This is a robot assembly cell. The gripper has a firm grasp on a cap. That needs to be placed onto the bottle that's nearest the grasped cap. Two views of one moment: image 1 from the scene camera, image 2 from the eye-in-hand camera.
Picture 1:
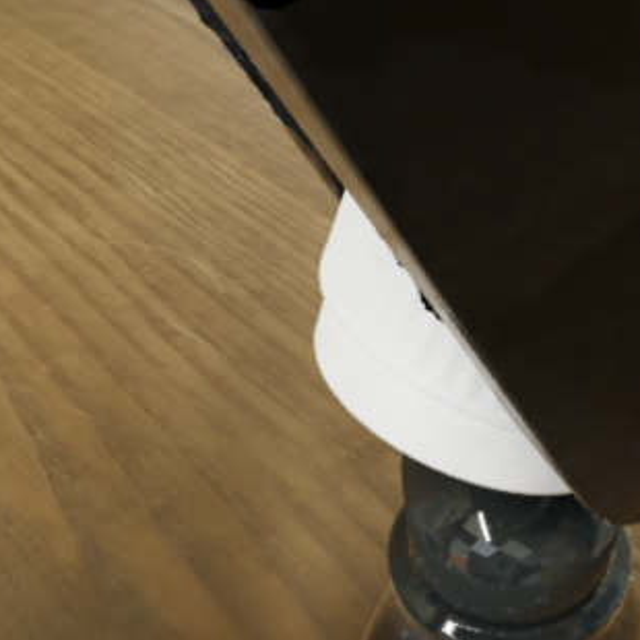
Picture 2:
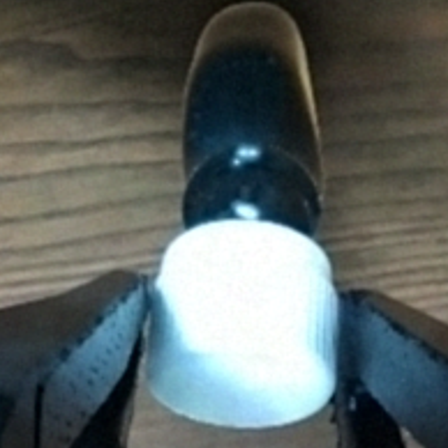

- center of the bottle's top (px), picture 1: (516, 464)
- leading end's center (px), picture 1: (478, 385)
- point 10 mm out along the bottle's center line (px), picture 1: (521, 396)
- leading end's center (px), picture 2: (246, 270)
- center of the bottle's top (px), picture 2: (248, 250)
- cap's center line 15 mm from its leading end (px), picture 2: (241, 351)
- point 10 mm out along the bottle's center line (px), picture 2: (247, 280)
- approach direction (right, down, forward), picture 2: [0.02, -0.34, 0.94]
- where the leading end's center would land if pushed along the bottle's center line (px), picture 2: (249, 228)
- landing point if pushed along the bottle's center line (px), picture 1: (477, 485)
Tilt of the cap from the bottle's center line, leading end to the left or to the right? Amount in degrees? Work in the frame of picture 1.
19.2° left
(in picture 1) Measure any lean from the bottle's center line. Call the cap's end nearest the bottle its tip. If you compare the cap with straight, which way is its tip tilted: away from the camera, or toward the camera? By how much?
Toward the camera, 12.9 degrees
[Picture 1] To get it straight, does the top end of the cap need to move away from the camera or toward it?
Toward
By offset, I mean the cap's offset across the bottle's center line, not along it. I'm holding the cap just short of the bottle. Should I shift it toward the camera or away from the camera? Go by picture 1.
I should shift it away from the camera.
